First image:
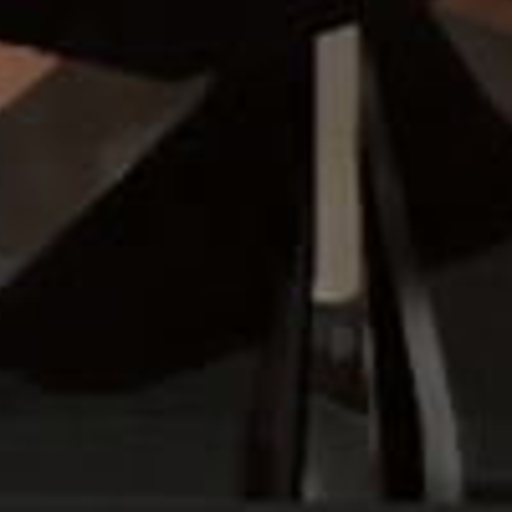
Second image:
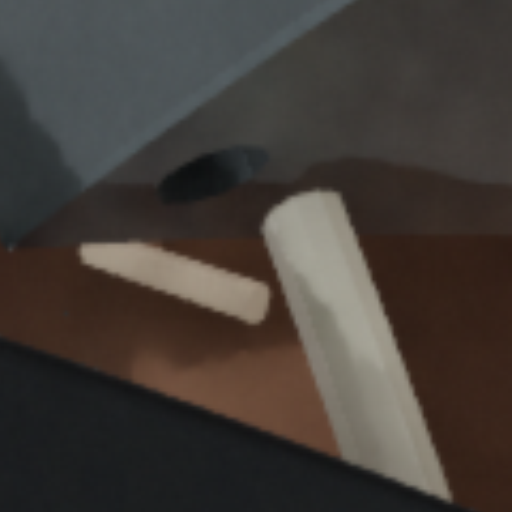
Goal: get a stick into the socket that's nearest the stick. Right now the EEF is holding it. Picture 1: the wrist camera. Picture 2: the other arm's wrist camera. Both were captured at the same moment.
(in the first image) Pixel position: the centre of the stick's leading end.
(330, 289)
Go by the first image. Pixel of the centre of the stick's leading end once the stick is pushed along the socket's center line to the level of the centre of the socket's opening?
(325, 312)
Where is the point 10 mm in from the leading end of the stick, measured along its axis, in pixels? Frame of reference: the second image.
(366, 392)
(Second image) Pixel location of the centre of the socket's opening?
(211, 175)
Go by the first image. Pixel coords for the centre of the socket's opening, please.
(320, 340)
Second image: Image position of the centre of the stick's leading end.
(300, 211)
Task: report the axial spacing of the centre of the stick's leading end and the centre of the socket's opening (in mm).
2.5 mm
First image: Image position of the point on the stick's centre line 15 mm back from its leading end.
(331, 153)
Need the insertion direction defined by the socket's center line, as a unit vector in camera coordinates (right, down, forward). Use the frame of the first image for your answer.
[-0.12, 0.86, 0.50]
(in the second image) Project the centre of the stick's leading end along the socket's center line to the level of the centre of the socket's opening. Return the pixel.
(284, 165)
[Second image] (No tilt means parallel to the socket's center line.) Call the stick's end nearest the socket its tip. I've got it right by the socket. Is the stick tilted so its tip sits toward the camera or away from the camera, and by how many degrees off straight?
Tip away from the camera, 8°
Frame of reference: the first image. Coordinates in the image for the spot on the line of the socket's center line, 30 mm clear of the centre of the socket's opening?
(374, 51)
